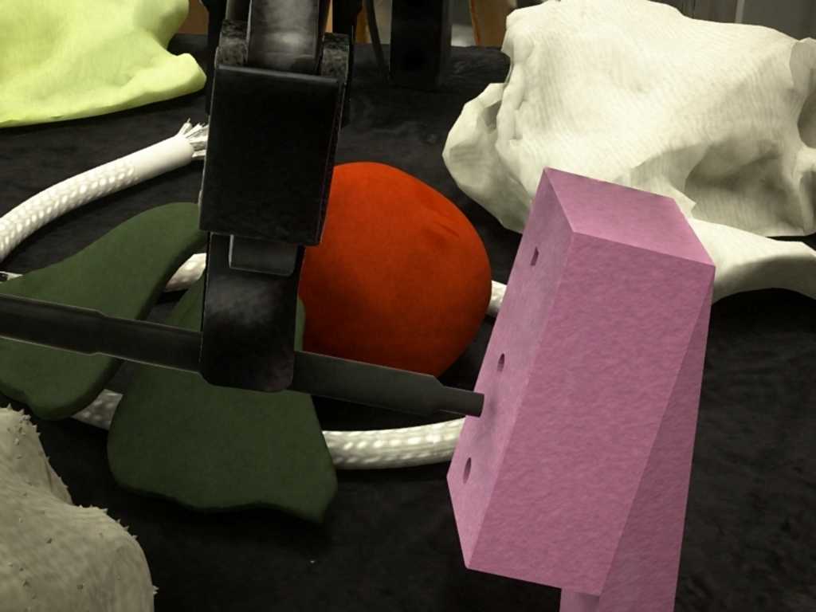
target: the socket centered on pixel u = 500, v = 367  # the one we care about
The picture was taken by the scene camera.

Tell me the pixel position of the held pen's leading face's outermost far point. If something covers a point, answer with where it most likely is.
[479, 405]
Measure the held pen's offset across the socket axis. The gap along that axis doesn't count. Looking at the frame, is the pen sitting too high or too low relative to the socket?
Too low
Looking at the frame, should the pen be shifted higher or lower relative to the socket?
Higher
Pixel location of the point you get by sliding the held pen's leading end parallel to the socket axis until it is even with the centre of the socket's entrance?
[491, 408]
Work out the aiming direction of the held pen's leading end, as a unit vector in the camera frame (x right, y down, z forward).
[0.98, 0.19, 0.11]
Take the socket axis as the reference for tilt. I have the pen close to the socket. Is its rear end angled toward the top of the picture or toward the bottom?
Bottom
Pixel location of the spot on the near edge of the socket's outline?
[503, 367]
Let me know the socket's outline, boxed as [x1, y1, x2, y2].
[495, 353, 504, 381]
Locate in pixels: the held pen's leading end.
[481, 405]
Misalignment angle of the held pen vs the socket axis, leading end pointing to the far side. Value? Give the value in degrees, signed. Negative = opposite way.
-4
